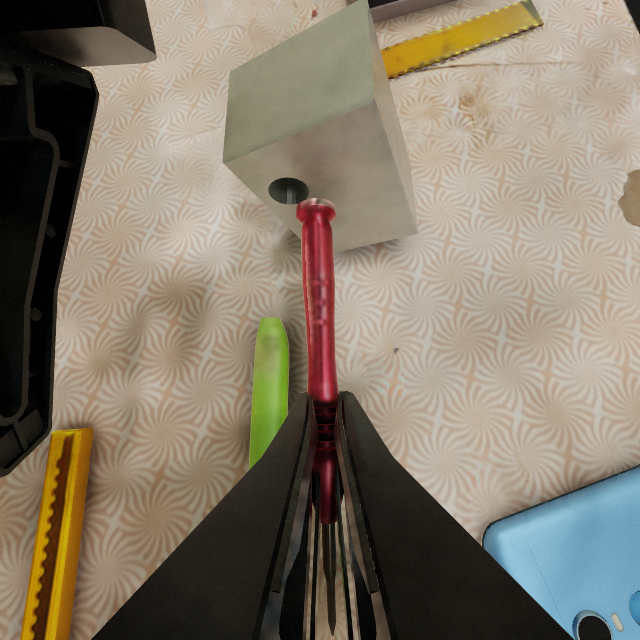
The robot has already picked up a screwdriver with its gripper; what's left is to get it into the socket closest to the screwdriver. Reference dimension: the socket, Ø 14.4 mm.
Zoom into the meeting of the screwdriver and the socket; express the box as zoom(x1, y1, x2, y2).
zoom(170, 110, 400, 340)
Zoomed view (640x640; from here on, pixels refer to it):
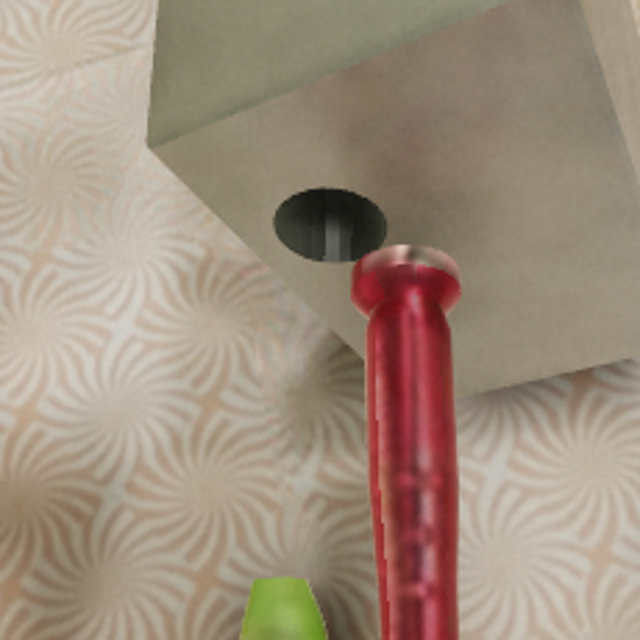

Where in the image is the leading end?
(405, 270)

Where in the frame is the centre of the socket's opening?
(330, 227)

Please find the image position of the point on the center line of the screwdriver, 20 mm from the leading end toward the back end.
(411, 422)

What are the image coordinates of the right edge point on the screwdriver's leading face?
(460, 270)

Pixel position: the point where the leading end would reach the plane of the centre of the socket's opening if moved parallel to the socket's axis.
(404, 214)

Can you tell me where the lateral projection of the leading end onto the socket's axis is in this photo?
(329, 282)

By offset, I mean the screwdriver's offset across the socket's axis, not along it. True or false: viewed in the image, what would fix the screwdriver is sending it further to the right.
False

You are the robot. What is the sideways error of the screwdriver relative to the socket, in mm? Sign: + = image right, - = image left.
+9 mm

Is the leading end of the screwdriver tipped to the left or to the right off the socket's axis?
Left

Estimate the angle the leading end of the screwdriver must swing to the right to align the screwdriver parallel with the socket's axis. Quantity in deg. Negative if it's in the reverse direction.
2

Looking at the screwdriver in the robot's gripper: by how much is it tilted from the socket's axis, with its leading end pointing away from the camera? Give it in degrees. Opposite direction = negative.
-3

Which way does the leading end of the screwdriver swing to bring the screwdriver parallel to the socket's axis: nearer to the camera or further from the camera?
Further

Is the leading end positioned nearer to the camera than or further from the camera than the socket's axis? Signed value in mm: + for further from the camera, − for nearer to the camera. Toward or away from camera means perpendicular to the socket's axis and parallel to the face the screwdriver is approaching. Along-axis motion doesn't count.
-3

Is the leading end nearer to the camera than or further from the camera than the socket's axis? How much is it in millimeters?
Nearer, 3 mm
